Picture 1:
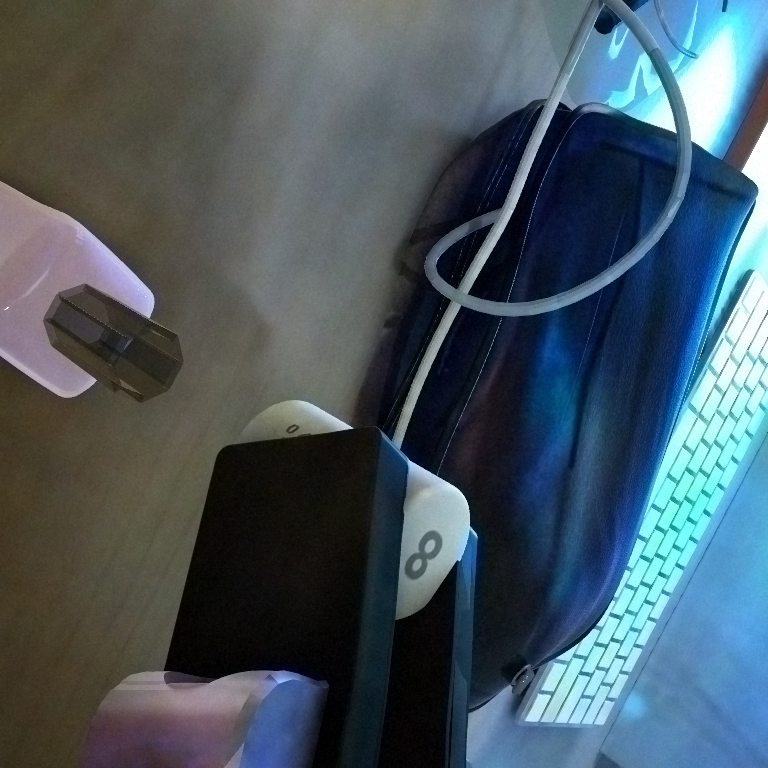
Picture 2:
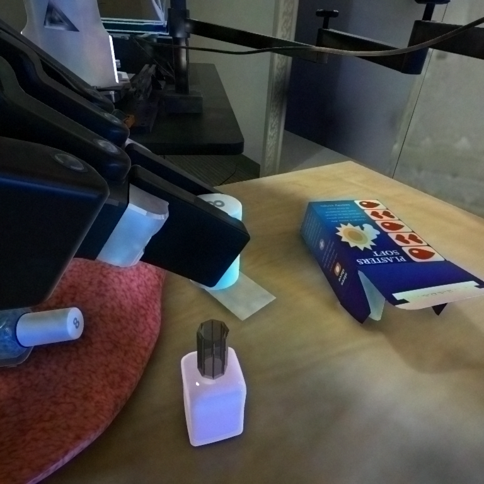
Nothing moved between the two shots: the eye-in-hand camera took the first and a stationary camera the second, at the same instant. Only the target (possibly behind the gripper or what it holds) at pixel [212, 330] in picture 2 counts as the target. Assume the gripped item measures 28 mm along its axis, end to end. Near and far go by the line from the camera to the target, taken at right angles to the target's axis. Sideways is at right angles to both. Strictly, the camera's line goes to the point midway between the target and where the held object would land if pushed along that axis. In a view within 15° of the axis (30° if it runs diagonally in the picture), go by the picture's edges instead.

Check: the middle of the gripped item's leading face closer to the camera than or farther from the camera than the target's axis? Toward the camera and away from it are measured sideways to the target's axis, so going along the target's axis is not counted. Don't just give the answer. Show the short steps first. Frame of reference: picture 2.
Picture 2: leading end at [213, 273], target at [212, 330]
Picture 1: leading end at [279, 460], target at [146, 363]
Let g be the gap along the axis, d the offset away from picture 2's camera, and s the offset to the right in picture 2
s ≈ 0.2 mm
In picture 2 it looks 19.7 mm out along the axis: 0.67 g + 0.75 d = 19.7
In picture 1 it looks 21.8 mm out along the axis: 0.57 g - 0.78 d + 0.24 s = 21.8
Solving: g = 33.3 mm, d = -3.5 mm
Answer: closer
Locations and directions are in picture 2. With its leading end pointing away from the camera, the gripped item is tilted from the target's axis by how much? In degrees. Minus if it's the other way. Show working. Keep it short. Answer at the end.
If it were straight, the gripped item would be seen about 51° from end-on
It's seen about 52° from end-on
Its rear end leans 52 - 51 = 1° farther from the camera, so its leading end points closer to the camera
Answer: -1
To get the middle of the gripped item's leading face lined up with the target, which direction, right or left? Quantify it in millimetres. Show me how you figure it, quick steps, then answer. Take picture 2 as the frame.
Leading end at [213, 273], target at [212, 330]
Gap along the axis ≈ 33.3 mm
Pushed straight on, it lands at [213, 337]
Its miss has a component of 0.5 px right
Scale that way ≈ 2.42 px/mm
Offset = 0.5 / 2.42 = 0.2 mm
Answer: 0.2 mm left
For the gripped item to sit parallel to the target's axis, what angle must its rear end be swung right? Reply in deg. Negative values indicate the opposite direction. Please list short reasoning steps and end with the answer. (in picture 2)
Leading end at [213, 273]
20 mm back along its center line: [214, 224]
If it were straight, that would be at [213, 225]
The difference has a component of 0.6 px right
At about 3.1 px/mm, that's 0.6 / 3.1 = 0.2 mm
Its rear end leans asin(0.2 / 20) = 1° that way, so its leading end points left
Answer: -1
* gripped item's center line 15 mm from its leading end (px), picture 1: [351, 508]
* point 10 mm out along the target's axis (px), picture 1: [178, 385]
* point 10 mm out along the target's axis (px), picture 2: [213, 313]
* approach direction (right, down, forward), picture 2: [-0.05, 0.83, 0.55]
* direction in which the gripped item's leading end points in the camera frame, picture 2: [-0.06, 0.84, 0.54]
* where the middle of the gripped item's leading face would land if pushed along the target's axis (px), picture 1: [157, 377]
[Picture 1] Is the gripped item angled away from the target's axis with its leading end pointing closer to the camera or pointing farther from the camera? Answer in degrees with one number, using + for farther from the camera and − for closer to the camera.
+1
